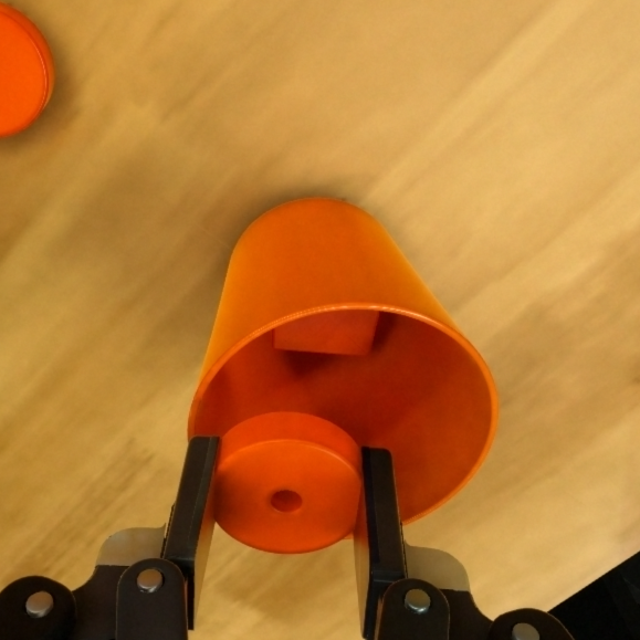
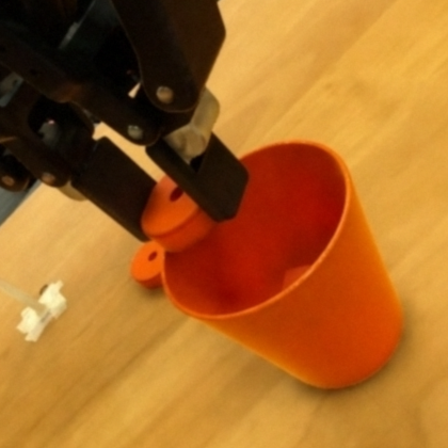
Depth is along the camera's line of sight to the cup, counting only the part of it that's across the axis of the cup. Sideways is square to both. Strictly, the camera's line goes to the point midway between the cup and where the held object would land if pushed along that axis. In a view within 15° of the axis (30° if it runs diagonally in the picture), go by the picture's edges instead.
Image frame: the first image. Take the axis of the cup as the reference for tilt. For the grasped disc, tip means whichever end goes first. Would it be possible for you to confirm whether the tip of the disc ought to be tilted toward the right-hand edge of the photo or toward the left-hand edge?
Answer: It ought to be tilted toward the left-hand edge.
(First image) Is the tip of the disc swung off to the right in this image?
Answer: Yes.
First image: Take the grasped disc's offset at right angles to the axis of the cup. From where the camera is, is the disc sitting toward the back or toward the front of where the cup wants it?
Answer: front
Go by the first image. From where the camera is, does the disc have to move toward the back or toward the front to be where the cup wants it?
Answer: back
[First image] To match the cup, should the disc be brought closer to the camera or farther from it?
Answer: Farther
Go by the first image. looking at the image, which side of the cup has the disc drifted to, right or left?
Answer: left
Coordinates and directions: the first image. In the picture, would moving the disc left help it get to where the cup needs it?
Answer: No
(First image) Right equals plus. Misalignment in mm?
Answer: -14.8 mm
